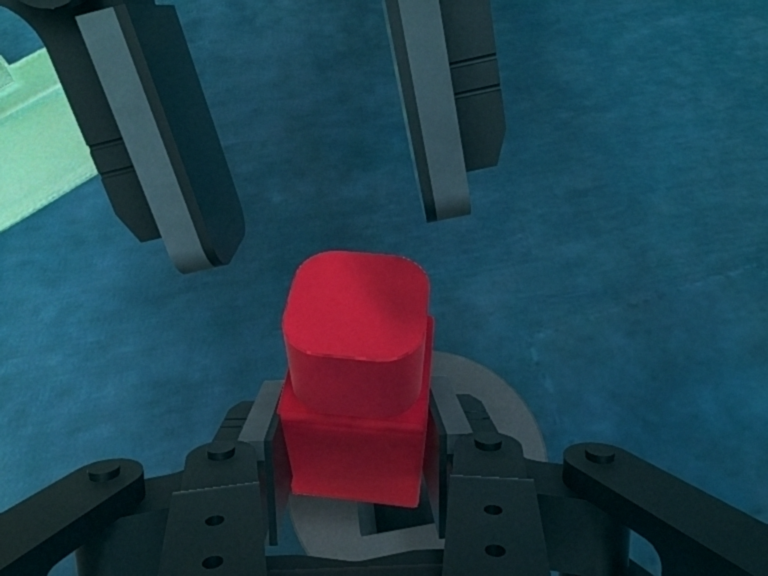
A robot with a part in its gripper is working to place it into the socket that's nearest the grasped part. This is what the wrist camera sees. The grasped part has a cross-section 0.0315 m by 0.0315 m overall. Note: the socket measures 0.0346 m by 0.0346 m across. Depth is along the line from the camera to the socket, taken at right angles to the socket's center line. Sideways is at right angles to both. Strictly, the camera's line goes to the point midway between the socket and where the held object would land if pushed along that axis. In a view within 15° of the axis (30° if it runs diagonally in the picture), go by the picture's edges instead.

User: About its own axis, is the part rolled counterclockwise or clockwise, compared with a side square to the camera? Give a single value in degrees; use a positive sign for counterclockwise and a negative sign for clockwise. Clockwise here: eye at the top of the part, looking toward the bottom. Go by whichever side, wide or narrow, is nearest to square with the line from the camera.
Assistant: -9
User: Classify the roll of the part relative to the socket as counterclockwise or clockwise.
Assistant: Clockwise
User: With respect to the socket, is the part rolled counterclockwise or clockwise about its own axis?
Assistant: Clockwise
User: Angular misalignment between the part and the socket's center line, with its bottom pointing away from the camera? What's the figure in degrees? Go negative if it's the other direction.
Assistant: -2
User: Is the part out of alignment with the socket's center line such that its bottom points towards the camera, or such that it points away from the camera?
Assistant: Towards
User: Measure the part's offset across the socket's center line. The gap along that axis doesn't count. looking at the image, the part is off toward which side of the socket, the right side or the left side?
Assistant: the left side
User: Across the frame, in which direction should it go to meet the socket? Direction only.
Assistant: right
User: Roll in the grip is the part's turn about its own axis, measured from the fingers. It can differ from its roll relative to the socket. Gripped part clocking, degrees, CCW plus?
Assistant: -9°
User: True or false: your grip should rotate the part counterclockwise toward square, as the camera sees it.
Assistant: True
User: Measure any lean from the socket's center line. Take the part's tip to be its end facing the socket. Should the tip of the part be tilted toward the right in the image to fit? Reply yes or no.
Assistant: yes
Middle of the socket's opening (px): [413, 464]
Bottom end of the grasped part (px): [362, 444]
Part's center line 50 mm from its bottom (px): [358, 325]
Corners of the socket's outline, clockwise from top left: [348, 420], [460, 398], [486, 513], [360, 536]
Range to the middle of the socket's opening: 19.0 cm
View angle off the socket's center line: 21 degrees
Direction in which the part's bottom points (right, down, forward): [-0.01, 0.67, 0.74]
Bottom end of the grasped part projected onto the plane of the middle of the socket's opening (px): [375, 469]
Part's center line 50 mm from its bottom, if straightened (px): [314, 351]
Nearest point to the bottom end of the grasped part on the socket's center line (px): [403, 438]
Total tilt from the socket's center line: 12 degrees
